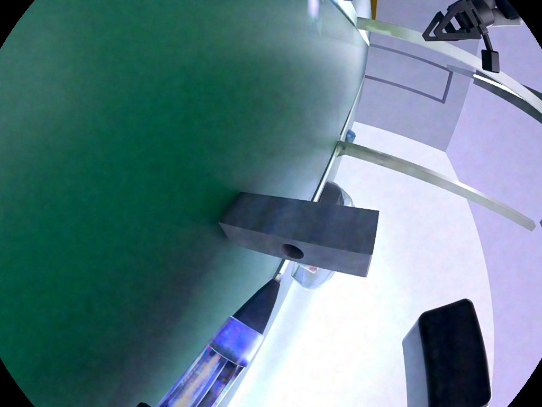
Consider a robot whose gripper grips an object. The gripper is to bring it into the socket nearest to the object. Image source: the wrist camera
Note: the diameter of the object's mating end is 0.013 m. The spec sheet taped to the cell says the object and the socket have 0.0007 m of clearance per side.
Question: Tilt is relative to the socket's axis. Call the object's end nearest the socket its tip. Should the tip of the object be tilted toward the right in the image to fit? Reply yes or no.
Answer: no
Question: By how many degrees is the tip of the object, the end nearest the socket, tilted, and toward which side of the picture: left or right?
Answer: 6° to the right
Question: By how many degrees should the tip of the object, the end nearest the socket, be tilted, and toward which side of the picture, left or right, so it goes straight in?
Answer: 6° to the left
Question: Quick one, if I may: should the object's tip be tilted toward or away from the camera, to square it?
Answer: Away
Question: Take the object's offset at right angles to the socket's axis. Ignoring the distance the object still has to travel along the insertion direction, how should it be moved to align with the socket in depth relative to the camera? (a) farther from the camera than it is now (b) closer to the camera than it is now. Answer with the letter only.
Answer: b
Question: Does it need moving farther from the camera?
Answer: No.
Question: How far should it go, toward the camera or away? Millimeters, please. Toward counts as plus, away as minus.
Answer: +3 mm
